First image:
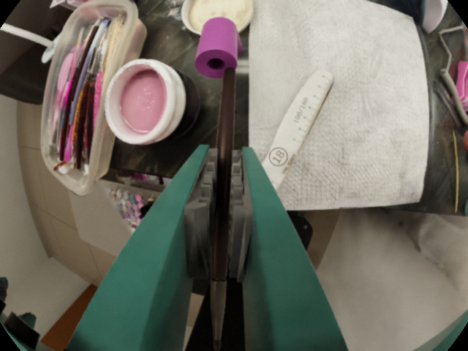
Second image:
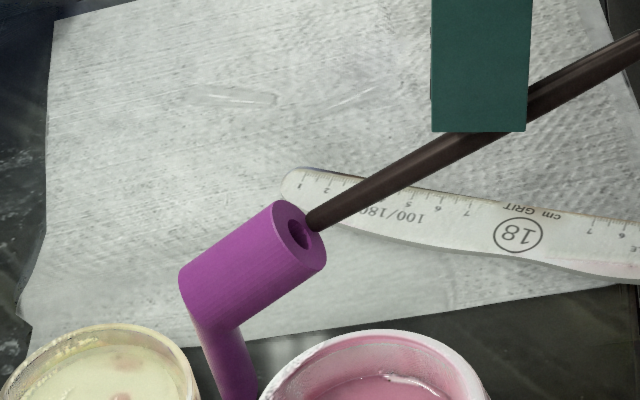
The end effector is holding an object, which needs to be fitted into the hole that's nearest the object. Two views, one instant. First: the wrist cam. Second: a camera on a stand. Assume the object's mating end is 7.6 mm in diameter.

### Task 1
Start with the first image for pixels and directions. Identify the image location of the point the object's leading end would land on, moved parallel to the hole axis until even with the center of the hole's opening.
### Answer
(230,69)

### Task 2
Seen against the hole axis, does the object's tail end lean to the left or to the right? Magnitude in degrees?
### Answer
1° left

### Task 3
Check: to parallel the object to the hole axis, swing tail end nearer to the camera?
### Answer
yes

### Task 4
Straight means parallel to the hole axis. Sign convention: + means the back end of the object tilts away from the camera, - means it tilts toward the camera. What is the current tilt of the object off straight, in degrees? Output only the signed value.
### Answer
+6

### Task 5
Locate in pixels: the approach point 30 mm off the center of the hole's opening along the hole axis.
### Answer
(211,108)

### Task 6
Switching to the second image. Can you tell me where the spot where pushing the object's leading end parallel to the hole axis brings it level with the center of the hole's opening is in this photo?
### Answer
(308,224)

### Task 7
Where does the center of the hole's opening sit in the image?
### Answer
(299,234)

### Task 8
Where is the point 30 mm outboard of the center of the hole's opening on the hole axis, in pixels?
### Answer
(382,176)

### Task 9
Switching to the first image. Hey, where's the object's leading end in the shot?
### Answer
(230,69)

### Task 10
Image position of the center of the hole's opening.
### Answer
(215,64)

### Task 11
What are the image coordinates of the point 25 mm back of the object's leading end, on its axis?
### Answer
(227,106)

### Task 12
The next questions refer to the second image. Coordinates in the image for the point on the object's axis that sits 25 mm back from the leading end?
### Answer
(381,185)

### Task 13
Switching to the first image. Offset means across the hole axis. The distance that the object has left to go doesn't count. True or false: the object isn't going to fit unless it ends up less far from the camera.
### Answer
True

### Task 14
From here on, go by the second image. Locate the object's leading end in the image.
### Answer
(309,224)

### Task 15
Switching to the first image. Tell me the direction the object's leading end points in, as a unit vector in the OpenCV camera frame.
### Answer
[0.05, -0.99, 0.15]

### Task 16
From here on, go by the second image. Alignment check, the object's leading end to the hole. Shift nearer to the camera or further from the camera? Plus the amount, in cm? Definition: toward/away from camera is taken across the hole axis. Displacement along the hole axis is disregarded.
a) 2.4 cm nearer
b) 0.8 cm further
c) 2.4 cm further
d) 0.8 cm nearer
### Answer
d
